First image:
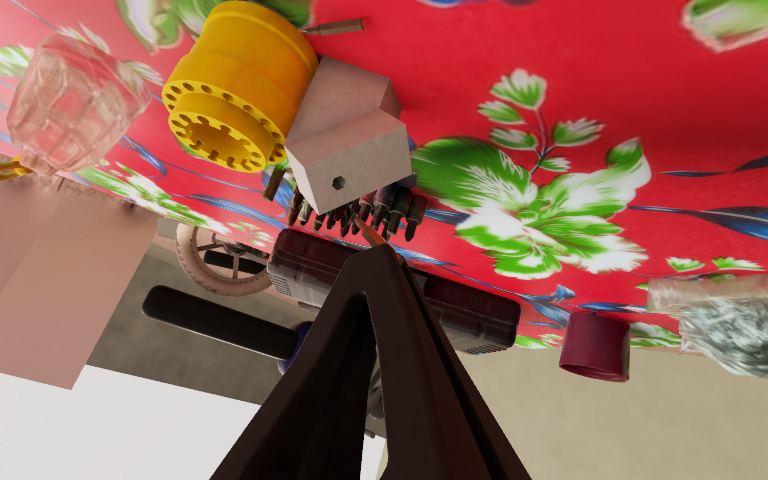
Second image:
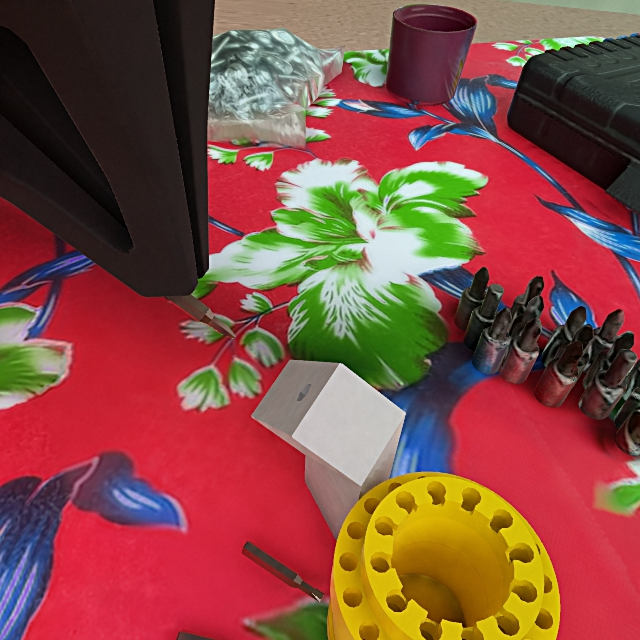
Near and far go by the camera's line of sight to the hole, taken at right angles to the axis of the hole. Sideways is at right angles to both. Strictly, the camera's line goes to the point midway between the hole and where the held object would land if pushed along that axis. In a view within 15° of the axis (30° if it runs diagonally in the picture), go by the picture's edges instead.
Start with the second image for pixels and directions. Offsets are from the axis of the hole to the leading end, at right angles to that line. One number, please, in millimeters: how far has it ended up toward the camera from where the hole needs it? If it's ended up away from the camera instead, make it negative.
+4.5 mm
